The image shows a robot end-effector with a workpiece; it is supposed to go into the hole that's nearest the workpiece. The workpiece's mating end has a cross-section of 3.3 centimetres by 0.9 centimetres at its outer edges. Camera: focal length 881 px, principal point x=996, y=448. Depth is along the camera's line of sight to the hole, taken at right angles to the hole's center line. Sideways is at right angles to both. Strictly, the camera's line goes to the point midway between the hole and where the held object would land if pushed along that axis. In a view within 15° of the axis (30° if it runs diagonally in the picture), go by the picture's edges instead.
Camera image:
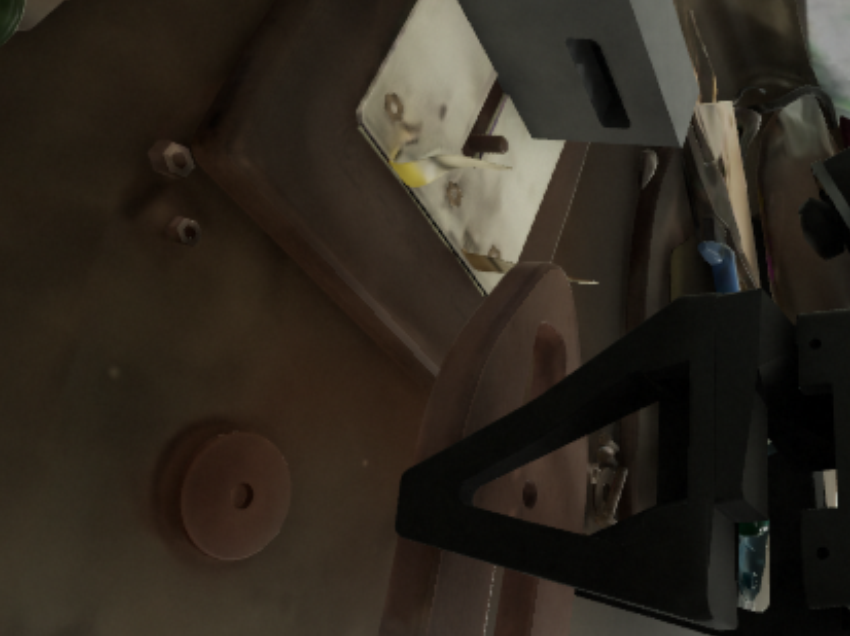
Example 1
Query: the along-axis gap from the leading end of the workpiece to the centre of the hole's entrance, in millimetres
76 mm
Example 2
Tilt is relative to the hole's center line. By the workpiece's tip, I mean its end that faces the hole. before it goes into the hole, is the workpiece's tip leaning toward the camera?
yes
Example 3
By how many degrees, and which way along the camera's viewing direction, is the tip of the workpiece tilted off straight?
6° toward the camera
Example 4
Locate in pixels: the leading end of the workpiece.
x=548, y=267
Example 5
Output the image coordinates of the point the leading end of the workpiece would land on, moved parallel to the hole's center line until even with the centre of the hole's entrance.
x=614, y=90
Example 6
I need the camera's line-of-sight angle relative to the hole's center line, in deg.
45°
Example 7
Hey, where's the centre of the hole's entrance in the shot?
x=599, y=85
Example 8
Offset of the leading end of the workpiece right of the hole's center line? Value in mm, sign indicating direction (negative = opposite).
4
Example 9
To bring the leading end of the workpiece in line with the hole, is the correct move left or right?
left
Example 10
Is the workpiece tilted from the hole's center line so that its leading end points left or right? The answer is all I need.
left
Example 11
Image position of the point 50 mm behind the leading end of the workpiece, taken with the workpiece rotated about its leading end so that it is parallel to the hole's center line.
x=492, y=415
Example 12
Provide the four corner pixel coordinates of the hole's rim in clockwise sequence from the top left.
x=563, y=37, x=597, y=39, x=633, y=129, x=602, y=127
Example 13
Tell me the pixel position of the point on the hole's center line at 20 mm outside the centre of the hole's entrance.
x=583, y=128
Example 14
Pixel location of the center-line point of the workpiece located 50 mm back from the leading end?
x=521, y=429
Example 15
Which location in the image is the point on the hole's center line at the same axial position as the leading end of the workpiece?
x=531, y=263
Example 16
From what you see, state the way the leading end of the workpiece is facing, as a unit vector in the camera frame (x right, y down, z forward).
[-0.03, -0.94, 0.34]
